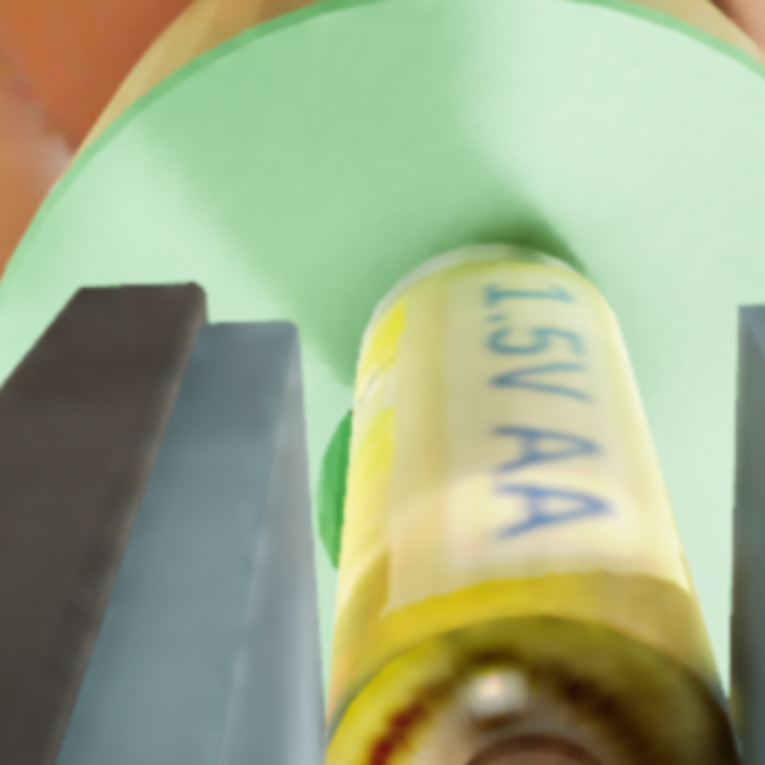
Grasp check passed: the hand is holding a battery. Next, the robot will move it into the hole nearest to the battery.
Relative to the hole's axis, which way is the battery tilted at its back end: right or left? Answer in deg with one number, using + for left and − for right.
1
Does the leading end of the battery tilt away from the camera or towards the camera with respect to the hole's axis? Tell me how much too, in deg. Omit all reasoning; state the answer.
1° towards
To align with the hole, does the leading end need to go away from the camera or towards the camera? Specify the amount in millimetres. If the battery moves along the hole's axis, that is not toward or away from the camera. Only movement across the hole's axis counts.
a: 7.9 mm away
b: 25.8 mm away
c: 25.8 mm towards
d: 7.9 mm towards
a
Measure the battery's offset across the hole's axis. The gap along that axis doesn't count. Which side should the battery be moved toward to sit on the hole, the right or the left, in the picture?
left
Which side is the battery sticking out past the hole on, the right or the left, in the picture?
right
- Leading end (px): (491, 369)
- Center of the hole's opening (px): (469, 501)
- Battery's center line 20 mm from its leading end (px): (506, 515)
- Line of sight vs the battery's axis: 19°
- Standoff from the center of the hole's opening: 1.3 mm
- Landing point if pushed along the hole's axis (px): (490, 362)
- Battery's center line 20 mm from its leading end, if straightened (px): (513, 510)
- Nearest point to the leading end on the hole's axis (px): (470, 510)
